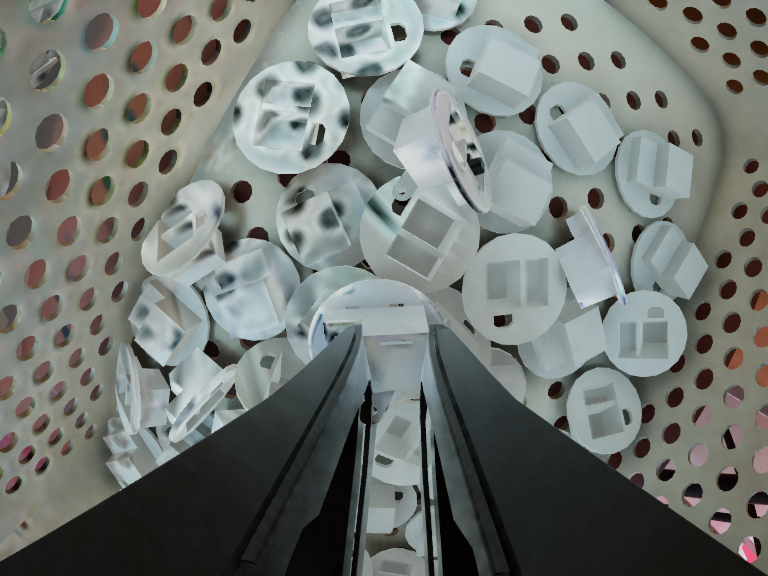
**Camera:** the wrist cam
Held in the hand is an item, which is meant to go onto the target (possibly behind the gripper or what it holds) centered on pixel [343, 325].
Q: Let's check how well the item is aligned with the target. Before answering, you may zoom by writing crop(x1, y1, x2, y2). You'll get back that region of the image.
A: crop(220, 170, 540, 490)
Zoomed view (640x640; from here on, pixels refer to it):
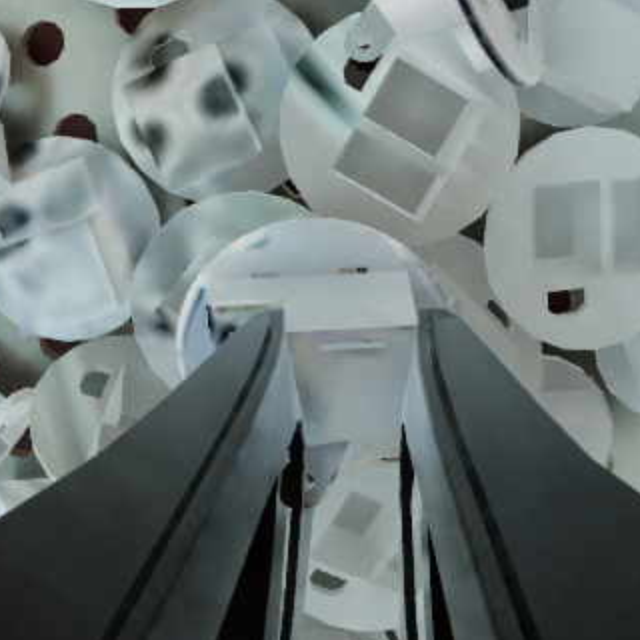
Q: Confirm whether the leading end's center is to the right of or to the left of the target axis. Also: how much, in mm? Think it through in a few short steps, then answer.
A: Leading end at (315, 342), target at (246, 310)
Gap along the axis ≈ 14.2 mm
Pushed straight on, it lands at (313, 310)
Its miss has a component of 67.2 px to the right
Scale that way ≈ 7.11 px/mm
Offset = 67.2 / 7.11 = 9.5 mm
Final answer: Right, 9.5 mm
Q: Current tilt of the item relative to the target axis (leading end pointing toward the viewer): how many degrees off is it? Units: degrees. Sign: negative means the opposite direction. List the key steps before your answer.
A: If it were straight, the item would be seen about 19° from end-on
It's seen about 29° from end-on
Its rear end leans 29 - 19 = 10° away from the viewer, so its leading end points toward the viewer
Final answer: +10
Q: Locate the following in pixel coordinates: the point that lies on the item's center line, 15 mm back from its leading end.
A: (317, 410)
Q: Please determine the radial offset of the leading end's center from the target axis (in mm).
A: 9.5 mm
